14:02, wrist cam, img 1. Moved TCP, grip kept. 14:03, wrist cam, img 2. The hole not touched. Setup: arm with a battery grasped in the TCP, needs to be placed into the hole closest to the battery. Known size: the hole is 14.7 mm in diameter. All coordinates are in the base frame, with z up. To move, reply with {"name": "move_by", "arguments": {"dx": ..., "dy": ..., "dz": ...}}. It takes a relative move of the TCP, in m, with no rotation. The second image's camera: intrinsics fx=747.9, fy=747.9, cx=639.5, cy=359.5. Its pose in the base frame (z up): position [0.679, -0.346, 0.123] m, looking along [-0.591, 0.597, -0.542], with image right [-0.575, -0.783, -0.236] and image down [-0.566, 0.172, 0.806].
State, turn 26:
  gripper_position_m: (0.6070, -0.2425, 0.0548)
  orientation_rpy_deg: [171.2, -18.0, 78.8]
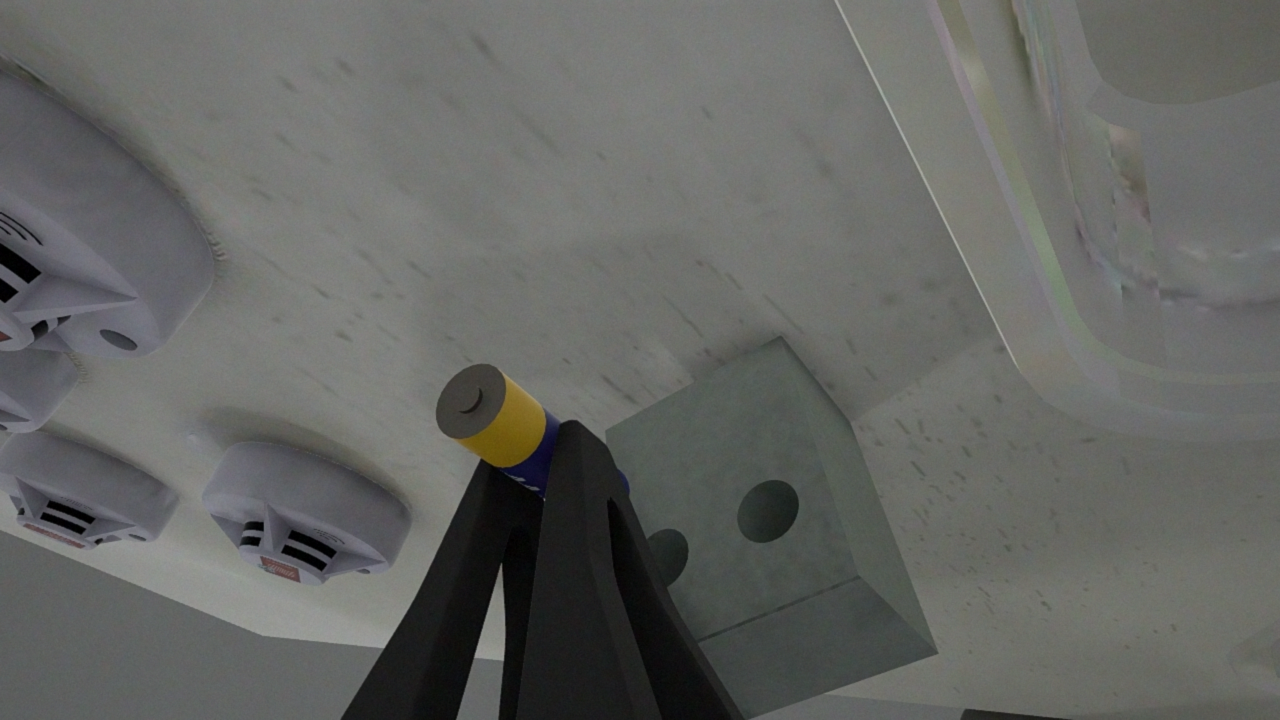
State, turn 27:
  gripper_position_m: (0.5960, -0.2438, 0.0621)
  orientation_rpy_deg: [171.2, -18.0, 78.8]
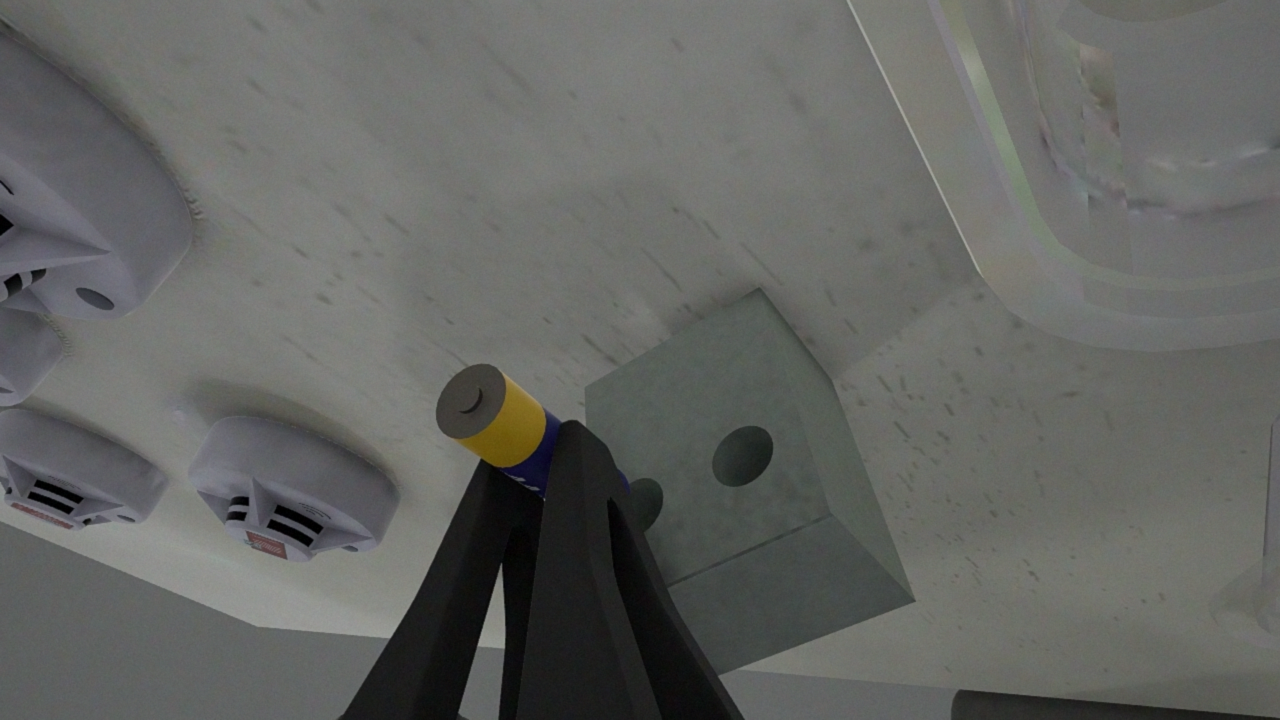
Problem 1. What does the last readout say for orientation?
[171.2, -18.0, 78.8]
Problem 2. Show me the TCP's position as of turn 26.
(0.6070, -0.2425, 0.0548)
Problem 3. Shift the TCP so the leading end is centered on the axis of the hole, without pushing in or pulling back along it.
{"name": "move_by", "arguments": {"dx": 0.0000, "dy": -0.0010, "dz": -0.0025}}
